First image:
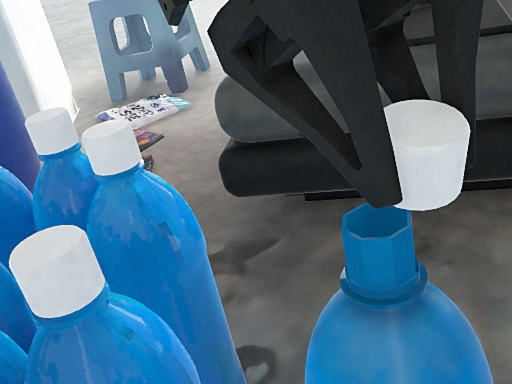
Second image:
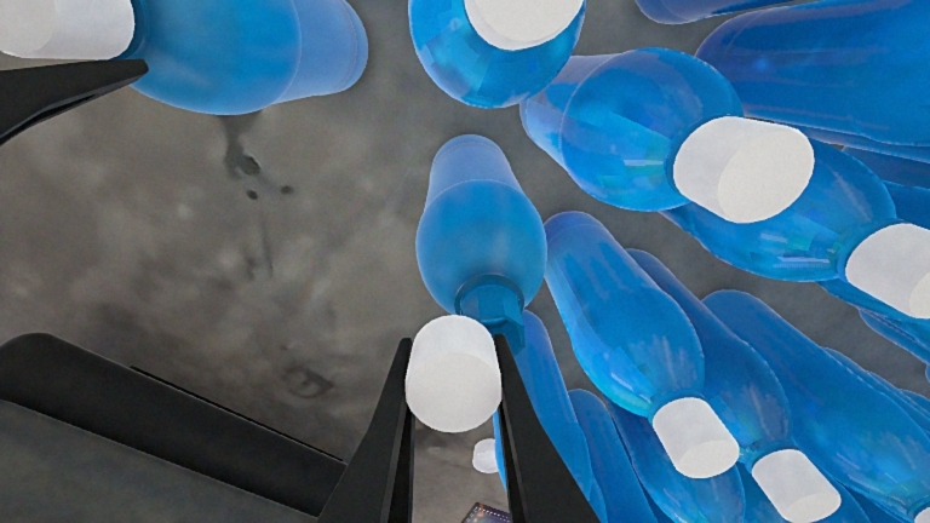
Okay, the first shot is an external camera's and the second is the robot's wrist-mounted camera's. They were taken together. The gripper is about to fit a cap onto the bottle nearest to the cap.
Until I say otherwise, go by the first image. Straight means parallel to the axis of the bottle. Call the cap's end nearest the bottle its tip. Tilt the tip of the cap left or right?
Right

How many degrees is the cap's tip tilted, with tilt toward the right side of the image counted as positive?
-6.5°

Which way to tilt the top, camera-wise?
Away from the camera.

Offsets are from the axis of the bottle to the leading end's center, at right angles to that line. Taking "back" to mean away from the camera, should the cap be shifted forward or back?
forward

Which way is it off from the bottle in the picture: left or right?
Right
